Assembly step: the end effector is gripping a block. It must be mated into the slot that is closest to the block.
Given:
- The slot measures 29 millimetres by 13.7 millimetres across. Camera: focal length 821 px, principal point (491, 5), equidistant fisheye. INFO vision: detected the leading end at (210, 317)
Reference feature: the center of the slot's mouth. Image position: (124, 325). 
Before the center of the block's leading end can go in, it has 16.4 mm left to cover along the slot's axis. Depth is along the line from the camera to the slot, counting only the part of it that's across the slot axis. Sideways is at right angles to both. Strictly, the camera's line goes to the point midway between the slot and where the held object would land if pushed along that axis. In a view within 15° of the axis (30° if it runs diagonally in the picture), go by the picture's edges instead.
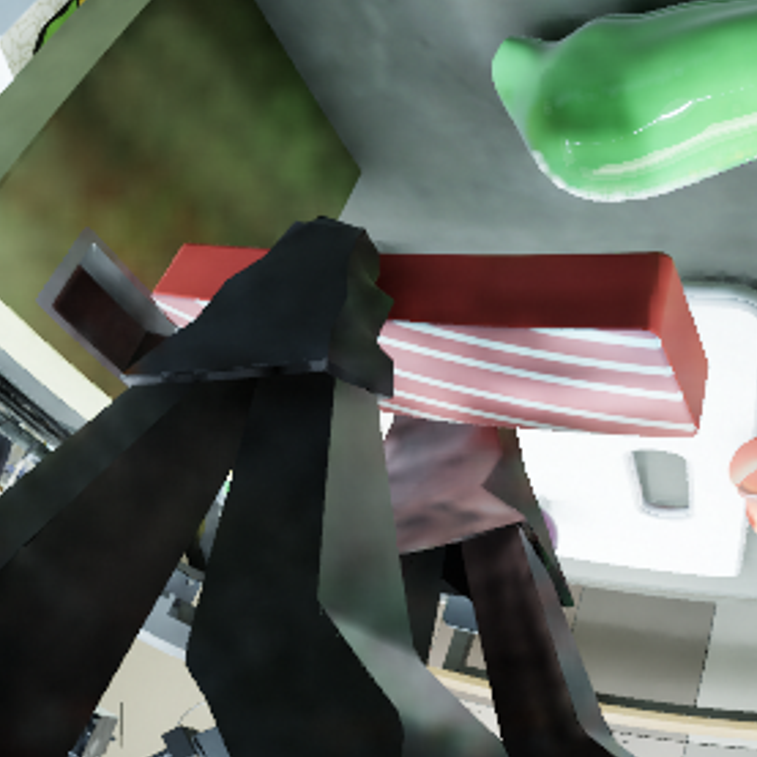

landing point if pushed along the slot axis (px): (146, 306)
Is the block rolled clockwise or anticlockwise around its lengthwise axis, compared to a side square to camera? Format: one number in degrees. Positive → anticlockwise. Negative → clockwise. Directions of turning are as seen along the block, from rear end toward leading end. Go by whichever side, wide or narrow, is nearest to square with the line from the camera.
-31
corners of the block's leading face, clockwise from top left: (181, 240), (266, 337), (239, 388), (146, 294)
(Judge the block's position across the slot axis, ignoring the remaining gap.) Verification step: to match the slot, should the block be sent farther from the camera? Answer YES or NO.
NO
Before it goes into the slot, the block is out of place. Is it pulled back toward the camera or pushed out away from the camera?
Pushed out
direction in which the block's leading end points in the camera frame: [-0.89, 0.13, 0.44]
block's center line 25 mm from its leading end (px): (330, 333)
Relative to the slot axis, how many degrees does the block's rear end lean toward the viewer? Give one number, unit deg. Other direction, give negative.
+1
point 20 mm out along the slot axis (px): (204, 342)
